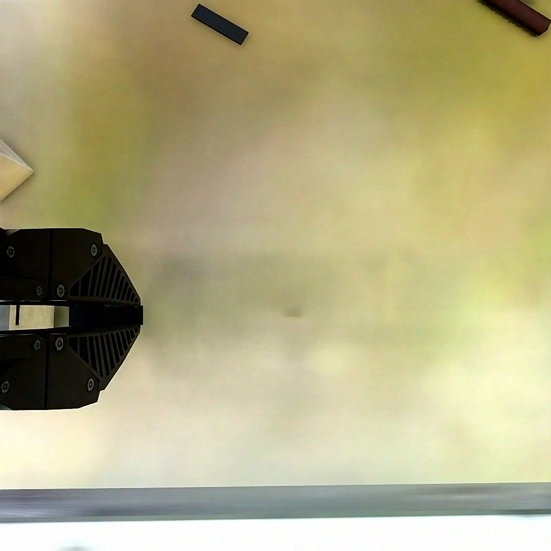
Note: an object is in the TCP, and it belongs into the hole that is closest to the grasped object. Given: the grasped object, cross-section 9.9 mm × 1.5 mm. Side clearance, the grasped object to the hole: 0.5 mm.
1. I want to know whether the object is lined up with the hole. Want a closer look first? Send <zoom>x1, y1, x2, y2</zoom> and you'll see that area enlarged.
<zoom>0, 240, 180, 420</zoom>
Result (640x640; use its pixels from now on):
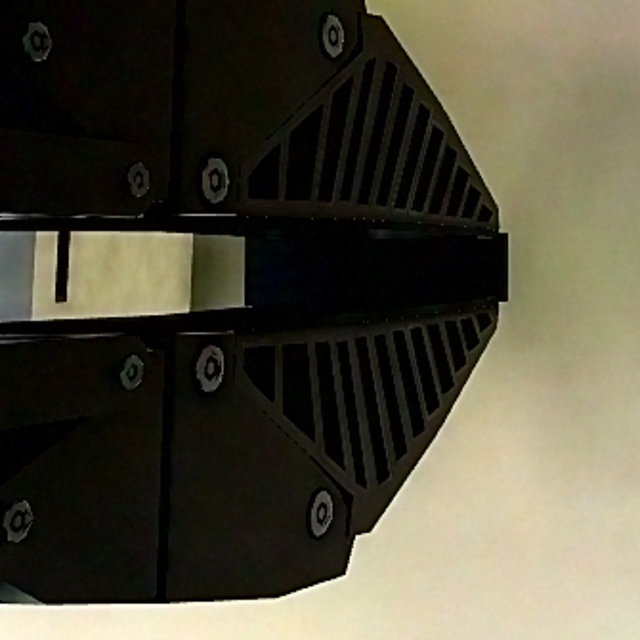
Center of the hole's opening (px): (62, 259)
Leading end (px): (246, 271)
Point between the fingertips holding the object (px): (402, 268)
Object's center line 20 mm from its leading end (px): (383, 269)
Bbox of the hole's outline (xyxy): [55, 221, 70, 296]
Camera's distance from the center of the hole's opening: 24.8 cm
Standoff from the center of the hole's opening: 28.5 mm
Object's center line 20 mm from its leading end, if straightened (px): (386, 271)
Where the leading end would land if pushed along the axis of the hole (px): (46, 271)
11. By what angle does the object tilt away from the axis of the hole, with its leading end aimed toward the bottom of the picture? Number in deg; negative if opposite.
+1
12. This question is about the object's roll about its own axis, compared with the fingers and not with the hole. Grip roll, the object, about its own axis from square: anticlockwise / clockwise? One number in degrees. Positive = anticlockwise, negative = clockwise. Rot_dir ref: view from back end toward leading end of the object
+2
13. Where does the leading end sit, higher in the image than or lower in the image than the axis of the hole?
Lower
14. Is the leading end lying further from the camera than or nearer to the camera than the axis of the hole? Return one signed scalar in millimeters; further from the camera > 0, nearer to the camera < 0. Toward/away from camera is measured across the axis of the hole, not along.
-3.8
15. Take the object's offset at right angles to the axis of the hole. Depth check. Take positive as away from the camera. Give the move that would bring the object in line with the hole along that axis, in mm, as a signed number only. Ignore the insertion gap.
+3.8
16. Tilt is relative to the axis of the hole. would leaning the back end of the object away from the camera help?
yes
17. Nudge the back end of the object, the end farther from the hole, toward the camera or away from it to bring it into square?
Away from it
